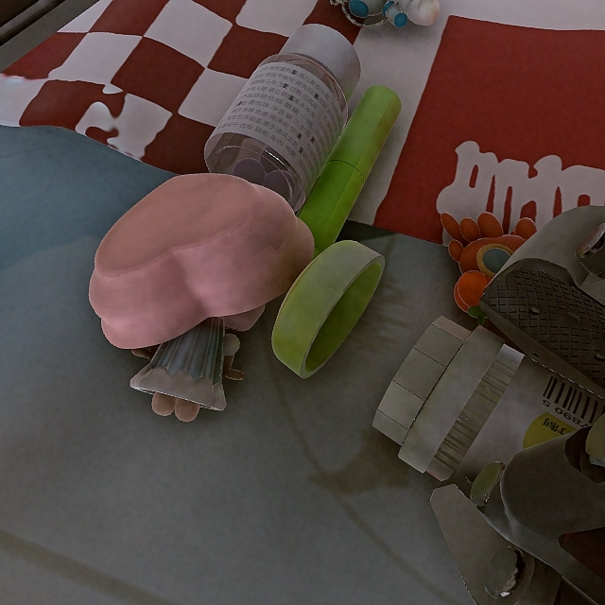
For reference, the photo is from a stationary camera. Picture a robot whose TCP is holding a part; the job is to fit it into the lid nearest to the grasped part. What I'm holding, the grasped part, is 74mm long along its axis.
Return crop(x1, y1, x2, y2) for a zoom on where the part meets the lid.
crop(275, 190, 605, 520)
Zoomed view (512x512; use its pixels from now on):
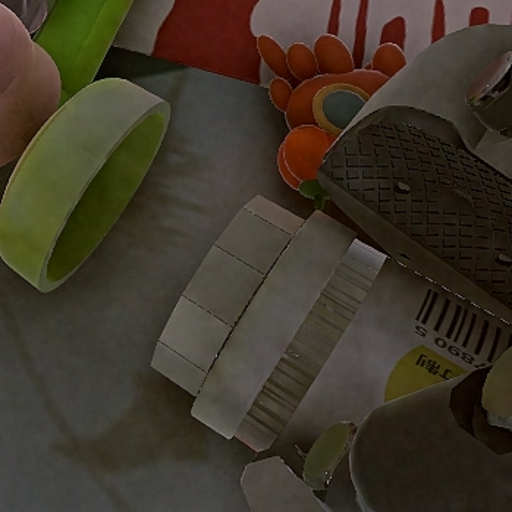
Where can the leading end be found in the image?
[207, 282]
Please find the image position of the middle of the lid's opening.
[107, 199]
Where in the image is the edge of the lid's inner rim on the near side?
[88, 185]
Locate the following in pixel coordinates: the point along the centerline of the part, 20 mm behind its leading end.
[307, 344]
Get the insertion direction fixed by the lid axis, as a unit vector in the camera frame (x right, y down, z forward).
[-0.79, -0.54, 0.29]
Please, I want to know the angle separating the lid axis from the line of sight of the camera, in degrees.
78
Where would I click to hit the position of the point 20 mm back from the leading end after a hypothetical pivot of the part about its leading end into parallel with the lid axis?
[304, 348]
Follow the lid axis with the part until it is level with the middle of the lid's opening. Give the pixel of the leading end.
[101, 211]
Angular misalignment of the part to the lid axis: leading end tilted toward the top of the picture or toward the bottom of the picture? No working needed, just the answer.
Down
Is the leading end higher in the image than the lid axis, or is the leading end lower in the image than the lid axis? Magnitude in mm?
3 mm lower
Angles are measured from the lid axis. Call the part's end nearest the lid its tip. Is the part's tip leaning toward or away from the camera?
It's leaning away from the camera.
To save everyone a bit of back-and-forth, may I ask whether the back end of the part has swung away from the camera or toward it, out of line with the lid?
Toward
